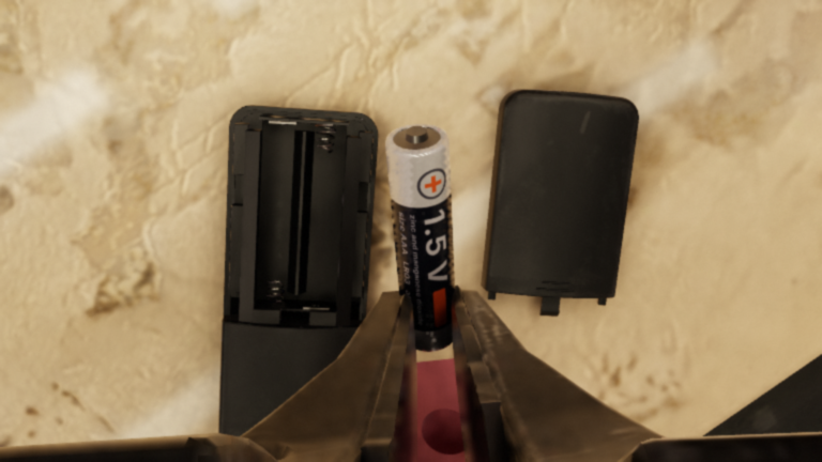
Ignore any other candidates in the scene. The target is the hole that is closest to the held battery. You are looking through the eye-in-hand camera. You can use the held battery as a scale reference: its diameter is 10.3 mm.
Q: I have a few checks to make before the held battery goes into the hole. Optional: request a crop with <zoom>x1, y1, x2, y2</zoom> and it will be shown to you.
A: <zoom>210, 102, 570, 462</zoom>
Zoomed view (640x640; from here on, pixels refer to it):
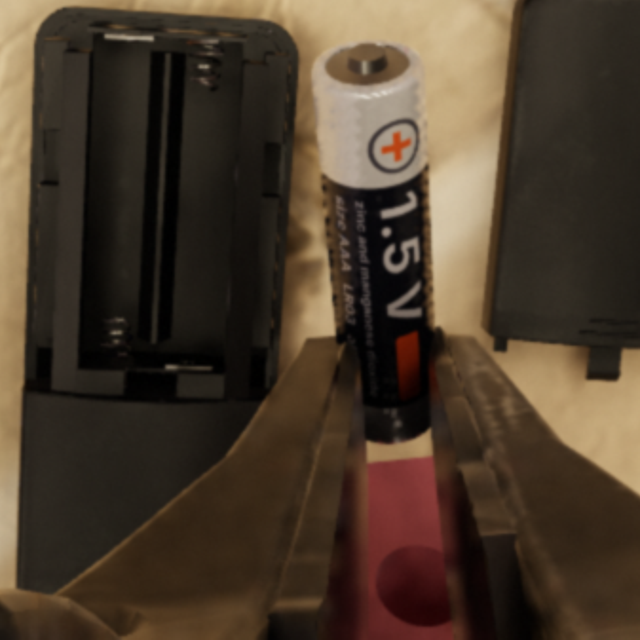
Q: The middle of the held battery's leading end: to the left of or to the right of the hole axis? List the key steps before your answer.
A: Leading end at (390, 412), hole at (421, 585)
Gap along the axis ≈ 24.1 mm
Pushed straight in, it lands at (359, 540)
Its miss has a component of 71.2 px to the left
Scale that way ≈ 8.44 px/mm
Offset = 71.2 / 8.44 = 8.4 mm
Answer: left
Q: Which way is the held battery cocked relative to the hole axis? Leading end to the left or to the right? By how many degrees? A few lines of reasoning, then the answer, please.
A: Leading end at (390, 412)
30 mm back along its center line: (375, 183)
If it were straight, that would be at (439, 208)
The difference has a component of 70.3 px to the left
At about 10.53 px/mm, that's 70.3 / 10.53 = 6.7 mm
Its back end leans asin(6.7 / 30) = 13° that way, so its leading end points to the right
Answer: right, 13°
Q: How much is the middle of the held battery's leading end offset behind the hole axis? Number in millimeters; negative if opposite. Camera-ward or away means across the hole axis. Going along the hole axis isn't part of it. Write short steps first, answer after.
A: Leading end at (390, 412), hole at (421, 585)
Gap along the axis ≈ 24.1 mm
Pushed straight in, it lands at (359, 540)
Its miss has a component of 25.3 px away from the viewer
Scale that way ≈ 7.07 px/mm
Offset = 25.3 / 7.07 = 3.6 mm
Answer: 3.6
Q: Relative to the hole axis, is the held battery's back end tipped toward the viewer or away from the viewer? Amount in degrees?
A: away, 4°
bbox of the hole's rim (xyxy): [375, 545, 467, 626]
